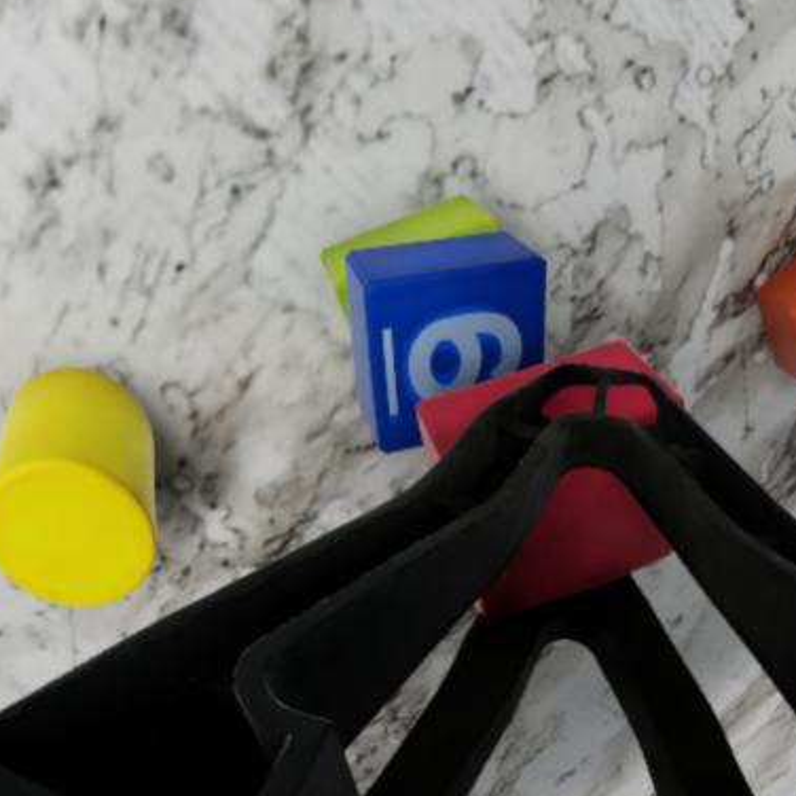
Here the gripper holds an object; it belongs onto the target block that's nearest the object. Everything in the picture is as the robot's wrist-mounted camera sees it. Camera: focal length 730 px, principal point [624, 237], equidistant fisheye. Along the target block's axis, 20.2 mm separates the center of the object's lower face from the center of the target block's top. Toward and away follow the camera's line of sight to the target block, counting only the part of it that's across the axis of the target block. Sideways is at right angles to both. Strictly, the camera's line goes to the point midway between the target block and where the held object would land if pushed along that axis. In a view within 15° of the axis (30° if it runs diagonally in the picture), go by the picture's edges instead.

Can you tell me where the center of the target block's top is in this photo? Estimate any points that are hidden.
[462, 359]
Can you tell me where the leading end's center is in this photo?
[531, 453]
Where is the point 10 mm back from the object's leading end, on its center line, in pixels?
[563, 499]
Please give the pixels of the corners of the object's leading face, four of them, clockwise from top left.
[412, 399], [623, 334], [622, 491], [449, 556]
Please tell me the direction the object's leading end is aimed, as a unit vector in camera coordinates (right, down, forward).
[-0.50, -0.39, 0.77]
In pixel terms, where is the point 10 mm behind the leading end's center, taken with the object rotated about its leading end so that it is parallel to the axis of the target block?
[565, 493]
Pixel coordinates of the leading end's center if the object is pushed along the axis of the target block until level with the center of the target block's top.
[476, 385]
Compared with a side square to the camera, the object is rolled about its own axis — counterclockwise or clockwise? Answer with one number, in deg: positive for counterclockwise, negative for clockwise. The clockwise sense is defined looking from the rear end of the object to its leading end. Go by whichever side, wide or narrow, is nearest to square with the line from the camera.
-20
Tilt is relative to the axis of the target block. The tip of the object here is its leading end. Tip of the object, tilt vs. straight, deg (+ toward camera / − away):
4°
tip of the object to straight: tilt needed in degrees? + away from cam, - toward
+4°
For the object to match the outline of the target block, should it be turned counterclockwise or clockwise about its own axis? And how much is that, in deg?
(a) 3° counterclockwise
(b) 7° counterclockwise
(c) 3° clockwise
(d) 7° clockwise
d
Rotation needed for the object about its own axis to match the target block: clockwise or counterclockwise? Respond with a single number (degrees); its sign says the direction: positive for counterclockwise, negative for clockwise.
-7
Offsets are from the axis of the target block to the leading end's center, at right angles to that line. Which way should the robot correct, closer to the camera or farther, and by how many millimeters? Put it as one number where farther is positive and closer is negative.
-5.7 mm
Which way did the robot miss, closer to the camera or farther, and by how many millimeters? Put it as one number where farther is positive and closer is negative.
+5.7 mm
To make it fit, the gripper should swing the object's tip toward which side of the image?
Left
